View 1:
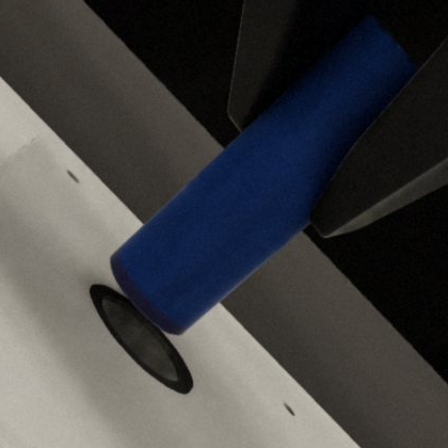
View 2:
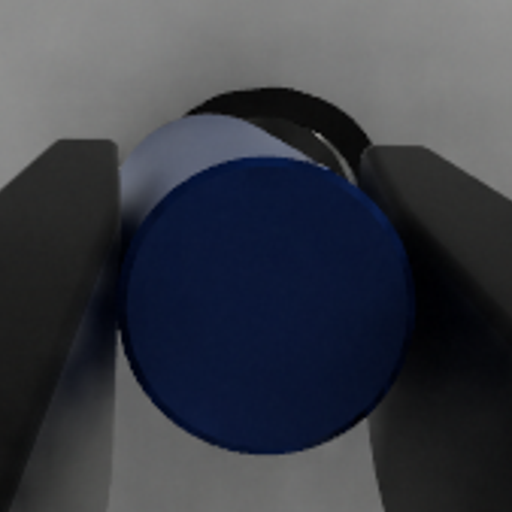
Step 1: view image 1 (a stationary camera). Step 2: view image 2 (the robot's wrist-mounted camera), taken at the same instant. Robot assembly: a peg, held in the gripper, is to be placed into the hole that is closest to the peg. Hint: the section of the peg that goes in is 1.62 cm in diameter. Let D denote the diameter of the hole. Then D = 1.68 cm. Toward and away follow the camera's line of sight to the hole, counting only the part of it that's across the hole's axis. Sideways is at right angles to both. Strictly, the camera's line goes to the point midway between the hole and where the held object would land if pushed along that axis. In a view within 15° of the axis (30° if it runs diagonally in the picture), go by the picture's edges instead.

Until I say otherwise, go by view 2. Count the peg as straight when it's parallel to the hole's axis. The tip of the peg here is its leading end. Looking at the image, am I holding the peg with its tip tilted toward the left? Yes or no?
Yes
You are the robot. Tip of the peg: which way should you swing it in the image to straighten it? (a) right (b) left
a
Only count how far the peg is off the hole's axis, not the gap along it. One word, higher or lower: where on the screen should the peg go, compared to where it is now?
lower
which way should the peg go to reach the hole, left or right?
right
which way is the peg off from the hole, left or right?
left
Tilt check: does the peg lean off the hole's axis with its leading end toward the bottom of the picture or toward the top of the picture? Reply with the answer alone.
up
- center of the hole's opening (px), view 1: x=142, y=338
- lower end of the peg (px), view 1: x=145, y=296
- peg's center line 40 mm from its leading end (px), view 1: x=350, y=112
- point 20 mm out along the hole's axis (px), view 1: x=238, y=249
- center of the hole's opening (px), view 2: x=263, y=216
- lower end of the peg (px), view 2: x=207, y=210
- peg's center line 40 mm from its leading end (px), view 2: x=250, y=276
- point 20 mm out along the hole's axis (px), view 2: x=280, y=236
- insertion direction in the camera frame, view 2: [0.03, 0.04, 1.00]
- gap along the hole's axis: 4 mm
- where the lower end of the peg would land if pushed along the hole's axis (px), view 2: x=206, y=207
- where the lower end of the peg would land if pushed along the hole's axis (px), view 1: x=126, y=314
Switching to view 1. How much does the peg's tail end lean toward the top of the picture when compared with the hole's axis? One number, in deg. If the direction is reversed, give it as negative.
-1
